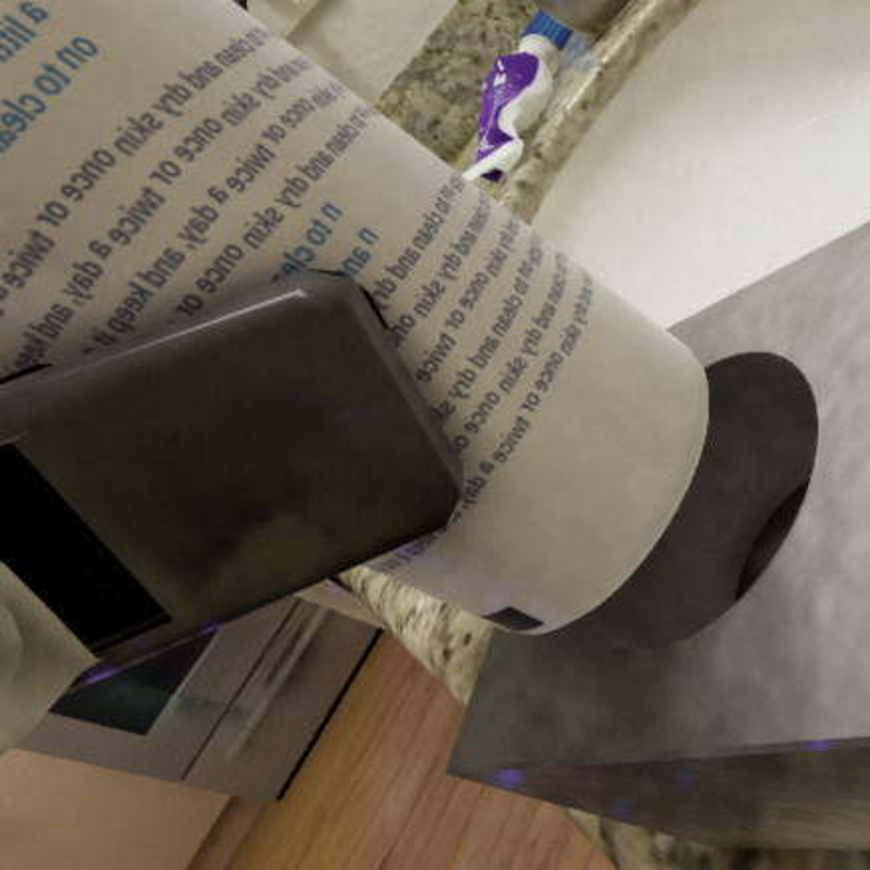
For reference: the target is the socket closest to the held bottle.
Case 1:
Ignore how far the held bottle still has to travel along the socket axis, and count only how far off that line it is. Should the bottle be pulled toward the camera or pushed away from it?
pulled
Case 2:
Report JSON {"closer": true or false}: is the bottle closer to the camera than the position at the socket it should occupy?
{"closer": false}
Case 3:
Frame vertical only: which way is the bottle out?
Toward the bottom
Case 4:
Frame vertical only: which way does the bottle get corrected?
Toward the top
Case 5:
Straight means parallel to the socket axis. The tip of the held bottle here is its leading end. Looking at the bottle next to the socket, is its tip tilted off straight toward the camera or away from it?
Its tip is tilted off toward the camera.
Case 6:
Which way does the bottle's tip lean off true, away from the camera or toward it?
Toward
